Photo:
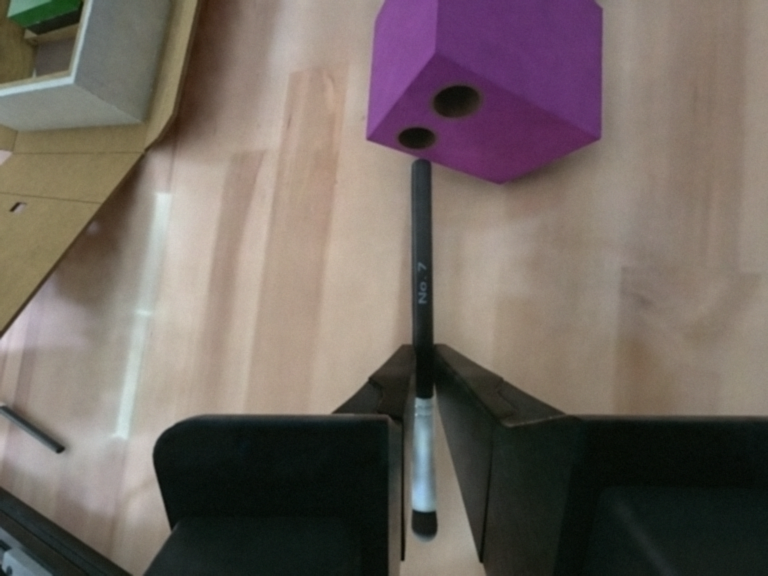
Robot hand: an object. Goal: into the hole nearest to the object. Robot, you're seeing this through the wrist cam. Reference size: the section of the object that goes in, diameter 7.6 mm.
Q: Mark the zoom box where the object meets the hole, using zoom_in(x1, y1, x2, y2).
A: zoom_in(300, 70, 500, 270)
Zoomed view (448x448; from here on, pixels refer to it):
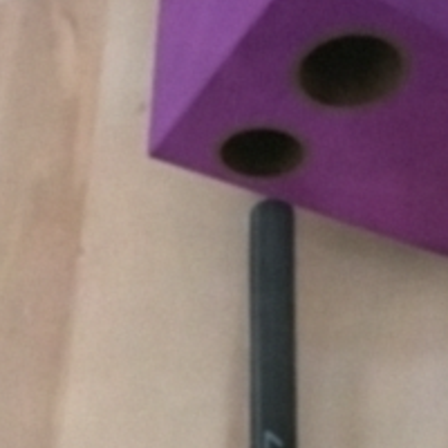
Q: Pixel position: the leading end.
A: (271, 199)
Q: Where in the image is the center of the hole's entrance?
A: (261, 154)
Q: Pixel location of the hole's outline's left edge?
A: (219, 153)
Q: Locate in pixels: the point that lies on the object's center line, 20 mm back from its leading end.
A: (272, 334)
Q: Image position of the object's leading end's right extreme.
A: (294, 198)
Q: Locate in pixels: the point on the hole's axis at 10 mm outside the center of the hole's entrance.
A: (257, 216)
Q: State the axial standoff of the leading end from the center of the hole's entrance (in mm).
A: 8.9
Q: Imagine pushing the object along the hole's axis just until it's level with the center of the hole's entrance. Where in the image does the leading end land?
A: (274, 143)
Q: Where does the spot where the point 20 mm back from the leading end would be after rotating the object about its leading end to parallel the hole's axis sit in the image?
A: (263, 329)
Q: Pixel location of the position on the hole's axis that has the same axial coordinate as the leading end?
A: (258, 209)
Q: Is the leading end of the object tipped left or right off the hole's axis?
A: left
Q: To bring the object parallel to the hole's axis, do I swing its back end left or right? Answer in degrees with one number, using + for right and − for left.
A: -4
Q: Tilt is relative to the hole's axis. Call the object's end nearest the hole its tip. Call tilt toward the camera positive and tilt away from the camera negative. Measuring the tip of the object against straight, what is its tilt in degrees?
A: +9°
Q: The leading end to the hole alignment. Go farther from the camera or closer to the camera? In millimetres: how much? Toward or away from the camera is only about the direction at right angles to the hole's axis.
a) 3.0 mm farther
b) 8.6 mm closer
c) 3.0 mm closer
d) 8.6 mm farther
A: a
